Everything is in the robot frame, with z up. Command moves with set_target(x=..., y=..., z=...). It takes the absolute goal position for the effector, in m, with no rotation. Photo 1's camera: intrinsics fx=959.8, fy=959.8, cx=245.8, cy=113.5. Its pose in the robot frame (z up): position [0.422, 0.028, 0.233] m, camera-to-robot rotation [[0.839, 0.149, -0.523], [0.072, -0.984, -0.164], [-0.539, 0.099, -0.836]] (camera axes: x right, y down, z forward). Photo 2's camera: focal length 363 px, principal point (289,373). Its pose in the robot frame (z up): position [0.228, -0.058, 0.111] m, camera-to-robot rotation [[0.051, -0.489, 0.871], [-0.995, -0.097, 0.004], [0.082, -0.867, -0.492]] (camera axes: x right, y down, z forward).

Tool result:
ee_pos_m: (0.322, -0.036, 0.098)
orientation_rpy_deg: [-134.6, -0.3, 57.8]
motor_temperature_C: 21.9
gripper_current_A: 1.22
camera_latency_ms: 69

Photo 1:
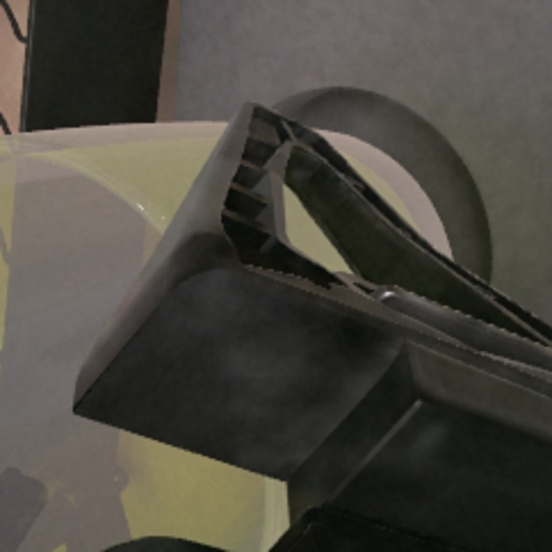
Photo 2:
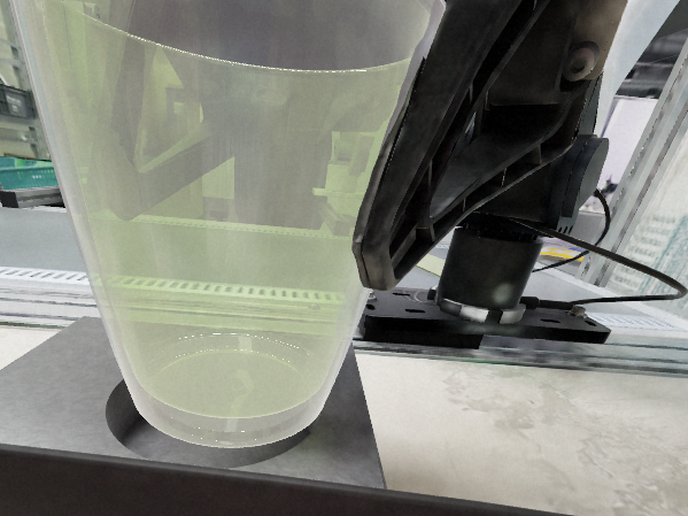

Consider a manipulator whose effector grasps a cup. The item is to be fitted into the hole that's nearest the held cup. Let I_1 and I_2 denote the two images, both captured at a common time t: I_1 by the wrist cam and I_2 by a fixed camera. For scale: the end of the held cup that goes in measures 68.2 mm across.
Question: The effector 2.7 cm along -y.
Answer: set_target(x=0.322, y=-0.063, z=0.098)
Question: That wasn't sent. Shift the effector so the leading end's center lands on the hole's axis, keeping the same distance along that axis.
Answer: set_target(x=0.323, y=-0.031, z=0.098)
